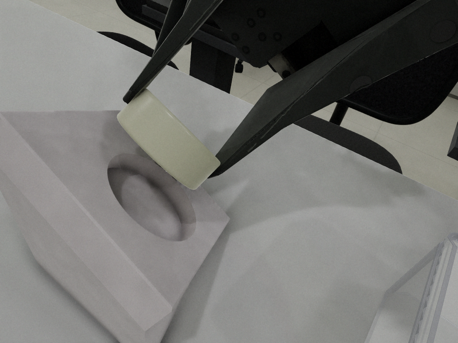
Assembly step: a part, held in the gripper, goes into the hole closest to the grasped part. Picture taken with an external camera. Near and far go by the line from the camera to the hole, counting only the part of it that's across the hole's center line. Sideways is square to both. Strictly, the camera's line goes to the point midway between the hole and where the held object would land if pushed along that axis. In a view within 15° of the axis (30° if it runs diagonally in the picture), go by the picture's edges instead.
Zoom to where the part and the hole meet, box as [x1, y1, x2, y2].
[20, 80, 240, 300]
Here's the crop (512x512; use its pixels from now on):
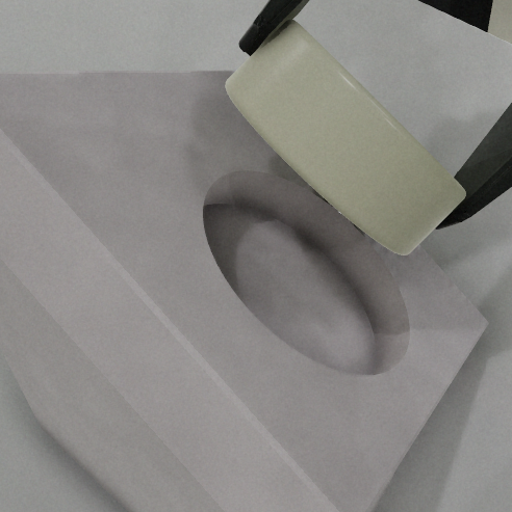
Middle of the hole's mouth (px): [316, 267]
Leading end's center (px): [318, 173]
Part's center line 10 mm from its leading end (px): [354, 136]
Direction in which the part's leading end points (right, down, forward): [-0.71, 0.71, -0.01]
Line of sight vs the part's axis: 84°

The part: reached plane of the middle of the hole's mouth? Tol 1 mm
No
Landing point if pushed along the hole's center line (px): [273, 218]

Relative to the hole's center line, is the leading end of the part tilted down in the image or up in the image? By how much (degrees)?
1° down

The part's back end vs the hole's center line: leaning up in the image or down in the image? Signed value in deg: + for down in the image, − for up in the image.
-1

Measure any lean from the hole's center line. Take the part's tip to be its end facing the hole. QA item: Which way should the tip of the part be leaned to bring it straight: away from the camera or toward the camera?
The tip should be leaned 18° away from the camera.

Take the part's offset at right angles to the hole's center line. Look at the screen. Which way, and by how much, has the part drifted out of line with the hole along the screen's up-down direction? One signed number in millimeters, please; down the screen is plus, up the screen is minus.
-13 mm

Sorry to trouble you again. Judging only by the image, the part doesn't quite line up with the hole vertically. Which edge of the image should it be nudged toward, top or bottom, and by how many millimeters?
Bottom, 13 mm
